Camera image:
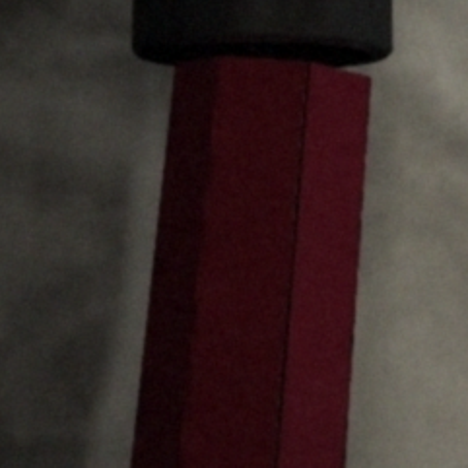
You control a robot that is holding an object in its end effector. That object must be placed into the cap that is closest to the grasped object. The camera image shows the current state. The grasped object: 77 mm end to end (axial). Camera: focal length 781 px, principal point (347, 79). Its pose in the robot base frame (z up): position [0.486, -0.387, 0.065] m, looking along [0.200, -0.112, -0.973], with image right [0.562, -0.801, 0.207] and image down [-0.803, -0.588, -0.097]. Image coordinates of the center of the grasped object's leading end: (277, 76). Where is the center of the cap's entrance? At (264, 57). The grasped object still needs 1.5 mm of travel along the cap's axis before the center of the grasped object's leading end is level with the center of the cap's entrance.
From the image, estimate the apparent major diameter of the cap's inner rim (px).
218 px
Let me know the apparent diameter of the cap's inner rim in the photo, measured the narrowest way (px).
28 px
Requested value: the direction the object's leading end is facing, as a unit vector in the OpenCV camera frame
[0.07, -0.98, 0.17]
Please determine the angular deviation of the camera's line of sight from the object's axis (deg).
80°
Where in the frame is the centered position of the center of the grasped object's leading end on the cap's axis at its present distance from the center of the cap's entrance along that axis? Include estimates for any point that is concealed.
(264, 80)
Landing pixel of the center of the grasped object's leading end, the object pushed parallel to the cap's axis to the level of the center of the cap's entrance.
(277, 53)
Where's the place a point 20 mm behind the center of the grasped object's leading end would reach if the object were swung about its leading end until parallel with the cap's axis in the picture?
(277, 404)
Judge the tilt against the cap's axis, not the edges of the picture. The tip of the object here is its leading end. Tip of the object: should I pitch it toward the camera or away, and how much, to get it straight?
Toward, 4°
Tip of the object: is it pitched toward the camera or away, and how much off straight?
Away, 4°
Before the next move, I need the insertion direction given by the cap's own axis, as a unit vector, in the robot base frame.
[0.81, 0.58, 0.00]
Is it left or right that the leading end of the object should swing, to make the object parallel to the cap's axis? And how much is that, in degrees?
left, 5°
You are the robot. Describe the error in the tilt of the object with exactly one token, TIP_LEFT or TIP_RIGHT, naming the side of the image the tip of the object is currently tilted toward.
TIP_RIGHT
